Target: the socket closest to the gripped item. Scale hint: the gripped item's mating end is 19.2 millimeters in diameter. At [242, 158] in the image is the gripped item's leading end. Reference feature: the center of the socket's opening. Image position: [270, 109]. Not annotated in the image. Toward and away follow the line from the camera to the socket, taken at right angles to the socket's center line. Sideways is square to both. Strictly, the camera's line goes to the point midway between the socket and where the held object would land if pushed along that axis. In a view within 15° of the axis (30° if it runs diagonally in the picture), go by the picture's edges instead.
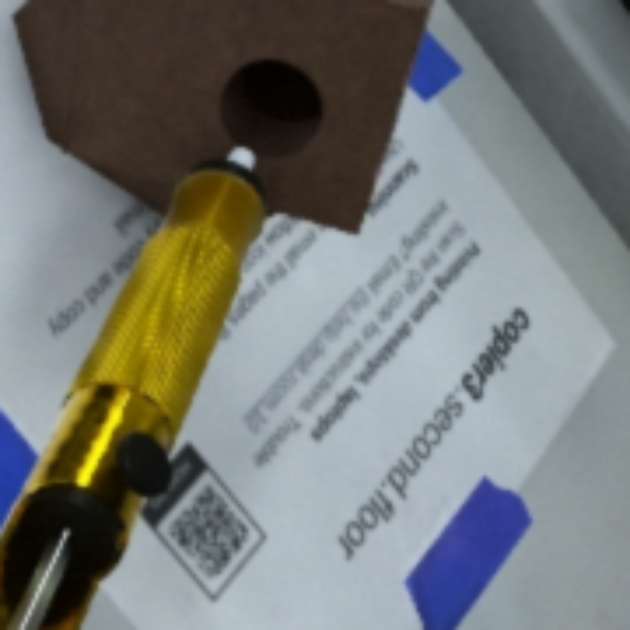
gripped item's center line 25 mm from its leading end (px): [215, 215]
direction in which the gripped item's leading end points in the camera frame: [0.33, -0.59, 0.74]
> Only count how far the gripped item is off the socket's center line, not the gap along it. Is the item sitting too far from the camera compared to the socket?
Yes
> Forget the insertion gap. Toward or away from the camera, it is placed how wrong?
Too far away from the camera
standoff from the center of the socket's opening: 9.8 mm
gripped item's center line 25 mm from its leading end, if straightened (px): [216, 203]
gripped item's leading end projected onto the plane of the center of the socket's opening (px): [251, 141]
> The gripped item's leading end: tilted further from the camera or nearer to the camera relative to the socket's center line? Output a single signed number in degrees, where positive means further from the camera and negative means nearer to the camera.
-6.2
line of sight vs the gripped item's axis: 31.0 degrees
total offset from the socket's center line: 8.7 mm
